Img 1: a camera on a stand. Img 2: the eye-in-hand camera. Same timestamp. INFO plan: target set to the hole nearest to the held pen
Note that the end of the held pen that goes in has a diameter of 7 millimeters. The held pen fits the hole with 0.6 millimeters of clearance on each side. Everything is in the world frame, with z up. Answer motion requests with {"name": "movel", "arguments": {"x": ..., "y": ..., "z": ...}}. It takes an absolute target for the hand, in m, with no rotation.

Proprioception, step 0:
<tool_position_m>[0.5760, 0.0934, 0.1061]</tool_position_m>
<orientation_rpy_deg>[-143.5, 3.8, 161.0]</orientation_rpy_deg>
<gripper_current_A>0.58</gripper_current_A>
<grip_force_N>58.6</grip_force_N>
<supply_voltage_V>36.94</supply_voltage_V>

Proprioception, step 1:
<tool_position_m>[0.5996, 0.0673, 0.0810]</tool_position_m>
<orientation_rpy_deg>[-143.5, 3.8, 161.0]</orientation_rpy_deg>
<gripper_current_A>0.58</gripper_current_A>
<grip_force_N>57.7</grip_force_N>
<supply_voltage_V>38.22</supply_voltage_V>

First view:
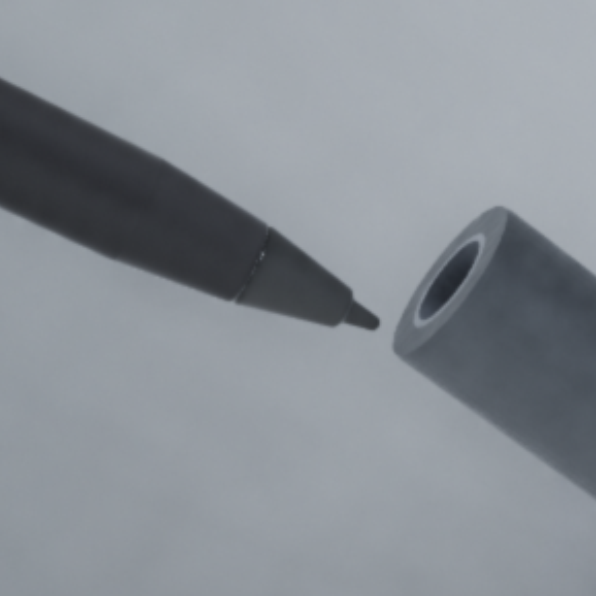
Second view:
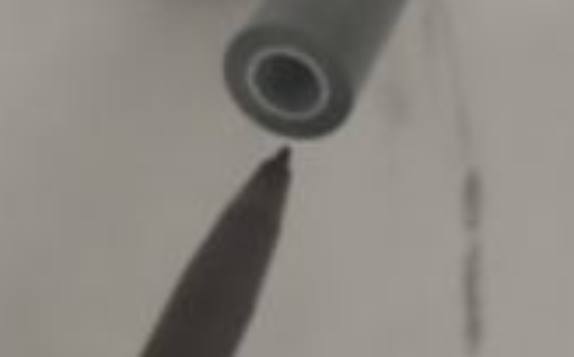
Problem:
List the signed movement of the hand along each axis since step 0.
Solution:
[0.0236, -0.0261, -0.0251]

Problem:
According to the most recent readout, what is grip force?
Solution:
57.7 N

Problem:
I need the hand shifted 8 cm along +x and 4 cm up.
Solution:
{"name": "movel", "arguments": {"x": 0.6796, "y": 0.0673, "z": 0.1210}}
